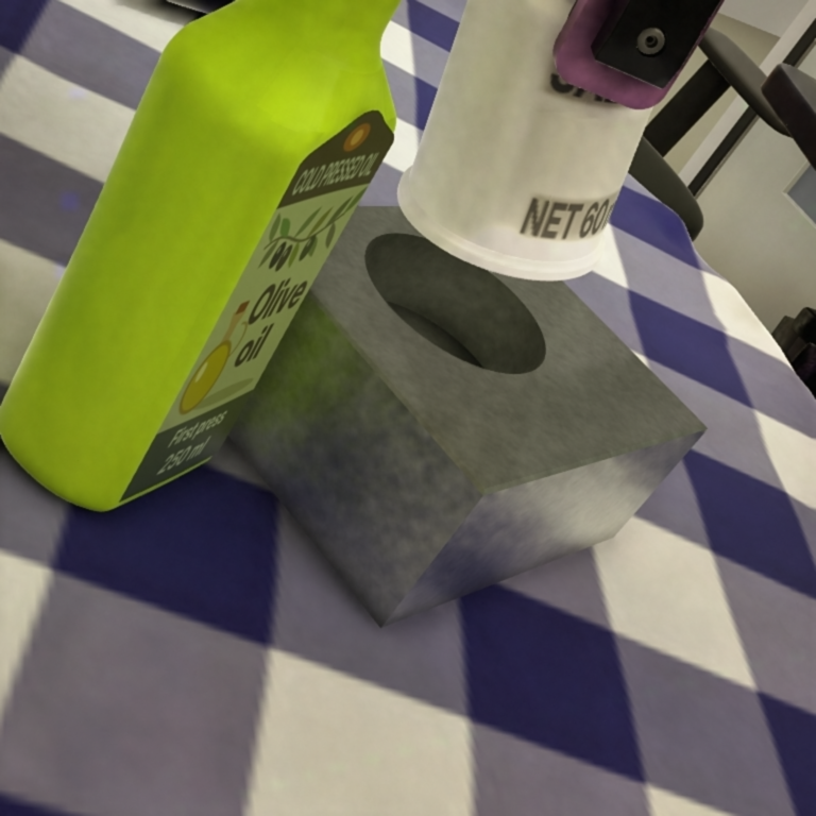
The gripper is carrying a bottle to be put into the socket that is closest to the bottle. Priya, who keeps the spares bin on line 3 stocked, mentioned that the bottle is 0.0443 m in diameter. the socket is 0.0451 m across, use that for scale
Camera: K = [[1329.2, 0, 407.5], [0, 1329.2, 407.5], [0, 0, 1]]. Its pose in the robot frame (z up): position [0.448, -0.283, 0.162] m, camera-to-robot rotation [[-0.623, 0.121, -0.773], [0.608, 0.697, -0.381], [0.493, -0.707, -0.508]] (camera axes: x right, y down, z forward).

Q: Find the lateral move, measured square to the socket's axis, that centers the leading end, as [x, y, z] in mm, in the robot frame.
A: [-1.6, 1.5, 0.0]
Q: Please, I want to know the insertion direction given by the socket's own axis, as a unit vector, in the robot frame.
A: [0.00, 0.00, -1.00]
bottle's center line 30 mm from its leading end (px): x=548, y=88
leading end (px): x=499, y=221
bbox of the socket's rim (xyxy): [364, 233, 545, 373]
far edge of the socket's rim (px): x=480, y=265
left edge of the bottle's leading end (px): x=402, y=180
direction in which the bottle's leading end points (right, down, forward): [-0.27, 0.77, 0.57]
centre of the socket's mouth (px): x=457, y=301
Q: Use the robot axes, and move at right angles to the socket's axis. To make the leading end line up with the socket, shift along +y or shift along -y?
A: +y
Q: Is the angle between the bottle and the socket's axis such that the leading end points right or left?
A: right
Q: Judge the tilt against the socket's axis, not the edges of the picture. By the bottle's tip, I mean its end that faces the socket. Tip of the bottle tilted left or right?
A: Right
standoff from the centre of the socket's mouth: 21 mm
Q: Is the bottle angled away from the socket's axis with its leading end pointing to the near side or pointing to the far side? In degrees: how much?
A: far side, 5 deg
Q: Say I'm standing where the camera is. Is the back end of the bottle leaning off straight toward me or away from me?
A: Toward
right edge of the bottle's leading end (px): x=599, y=262
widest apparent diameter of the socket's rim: 210 px
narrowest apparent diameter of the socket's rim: 91 px
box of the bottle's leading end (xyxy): [396, 166, 601, 282]
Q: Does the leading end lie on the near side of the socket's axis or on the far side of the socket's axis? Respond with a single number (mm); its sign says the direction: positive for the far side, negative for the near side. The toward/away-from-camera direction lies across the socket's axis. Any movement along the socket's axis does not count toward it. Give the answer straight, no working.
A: -1
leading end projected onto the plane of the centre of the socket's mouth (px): x=448, y=297
